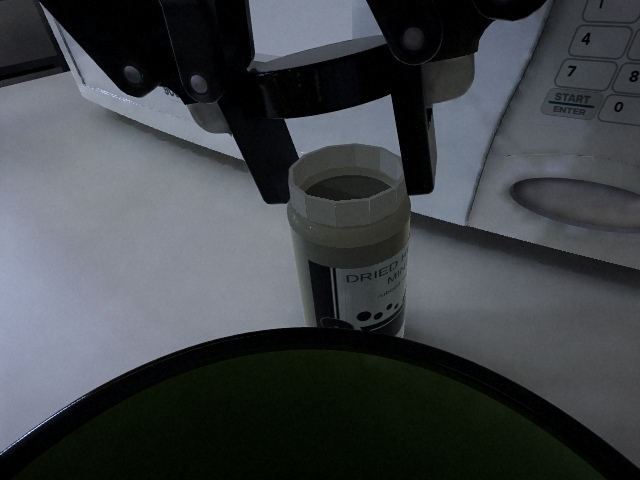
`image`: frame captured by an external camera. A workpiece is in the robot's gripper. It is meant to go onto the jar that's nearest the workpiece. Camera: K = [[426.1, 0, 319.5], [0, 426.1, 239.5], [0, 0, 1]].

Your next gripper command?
Swing the workpiece's rear end 8° right and 9° closer to the camera, pivoting on its bottom. Shift the workpiece 0.0030 m right and 0.0015 m closer to the camera. Then slide it straight on.
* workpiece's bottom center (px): (332, 95)
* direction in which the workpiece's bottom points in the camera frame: [0.21, 0.86, 0.47]
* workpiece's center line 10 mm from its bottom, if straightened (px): (329, 59)
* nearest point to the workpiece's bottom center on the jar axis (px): (342, 96)
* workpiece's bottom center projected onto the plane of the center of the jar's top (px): (337, 168)
